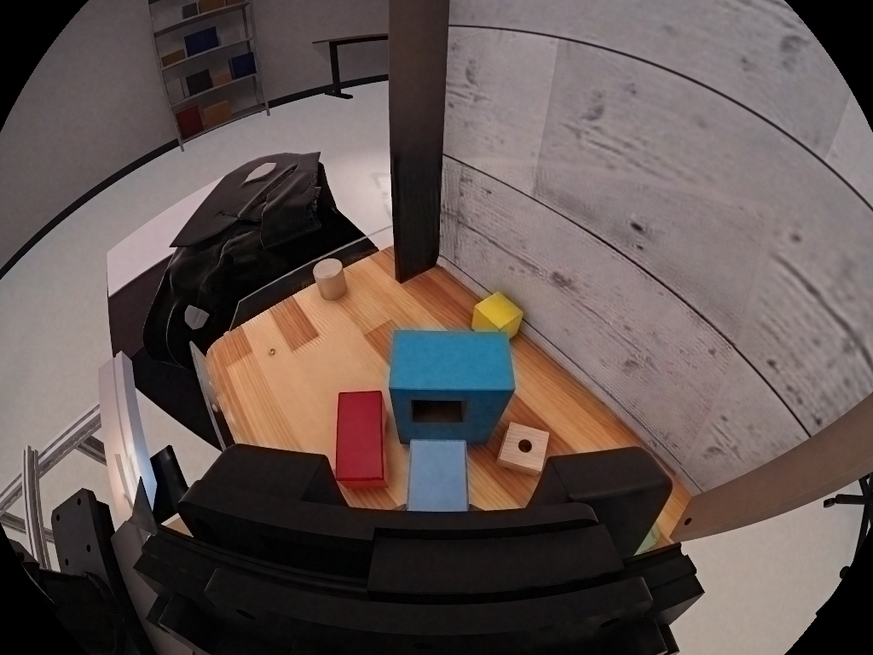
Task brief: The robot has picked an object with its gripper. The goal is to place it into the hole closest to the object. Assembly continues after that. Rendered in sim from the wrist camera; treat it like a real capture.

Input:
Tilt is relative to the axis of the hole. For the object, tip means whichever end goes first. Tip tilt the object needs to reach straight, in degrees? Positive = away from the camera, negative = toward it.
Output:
-13°
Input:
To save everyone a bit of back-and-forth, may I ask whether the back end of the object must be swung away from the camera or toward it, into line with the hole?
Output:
Away
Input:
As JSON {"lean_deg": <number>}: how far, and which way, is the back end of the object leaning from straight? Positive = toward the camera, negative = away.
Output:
{"lean_deg": 13}
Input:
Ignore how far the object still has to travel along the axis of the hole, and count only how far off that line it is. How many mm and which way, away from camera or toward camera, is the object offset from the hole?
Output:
6.7 mm away from the camera.
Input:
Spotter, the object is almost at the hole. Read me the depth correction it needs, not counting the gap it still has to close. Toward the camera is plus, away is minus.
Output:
+6.7 mm
